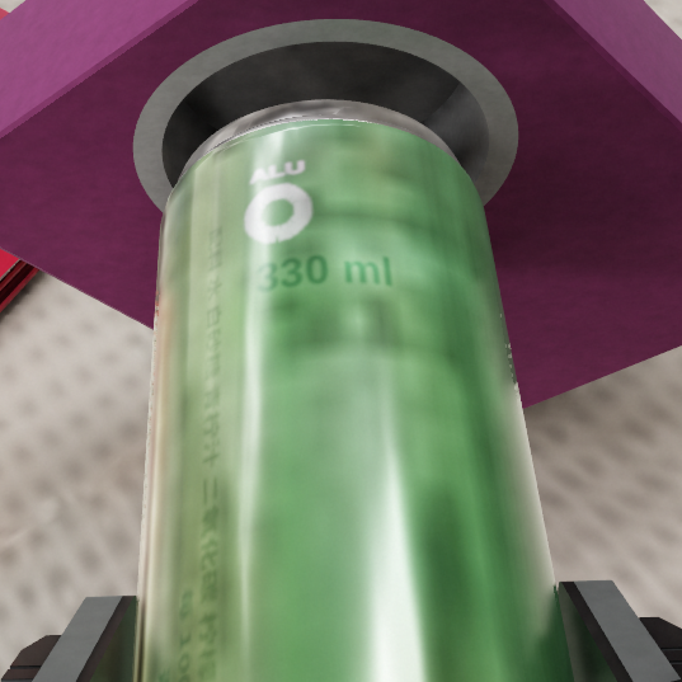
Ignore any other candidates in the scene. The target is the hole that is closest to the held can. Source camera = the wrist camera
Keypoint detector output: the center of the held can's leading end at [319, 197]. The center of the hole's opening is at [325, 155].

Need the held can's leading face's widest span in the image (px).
289
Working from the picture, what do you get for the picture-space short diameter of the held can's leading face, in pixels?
187
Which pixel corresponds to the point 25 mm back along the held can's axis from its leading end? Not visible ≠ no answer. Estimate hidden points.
[327, 317]
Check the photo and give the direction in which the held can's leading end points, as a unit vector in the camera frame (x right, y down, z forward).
[-0.01, -0.67, 0.74]
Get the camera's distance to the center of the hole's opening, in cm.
21.6 cm
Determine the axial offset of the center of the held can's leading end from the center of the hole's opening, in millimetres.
6
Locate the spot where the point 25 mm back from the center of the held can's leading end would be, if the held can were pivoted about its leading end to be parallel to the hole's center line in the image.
[327, 321]
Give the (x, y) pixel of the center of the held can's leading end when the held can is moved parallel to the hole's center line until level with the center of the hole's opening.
[318, 169]
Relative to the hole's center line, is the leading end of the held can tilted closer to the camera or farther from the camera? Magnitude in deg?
3° farther
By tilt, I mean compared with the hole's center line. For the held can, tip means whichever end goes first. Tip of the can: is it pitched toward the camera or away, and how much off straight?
Away, 3°
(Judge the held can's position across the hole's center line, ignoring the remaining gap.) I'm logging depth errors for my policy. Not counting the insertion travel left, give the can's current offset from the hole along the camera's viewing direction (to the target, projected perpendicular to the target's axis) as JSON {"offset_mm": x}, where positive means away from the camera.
{"offset_mm": 4}
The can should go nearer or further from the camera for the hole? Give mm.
Nearer, 4 mm.
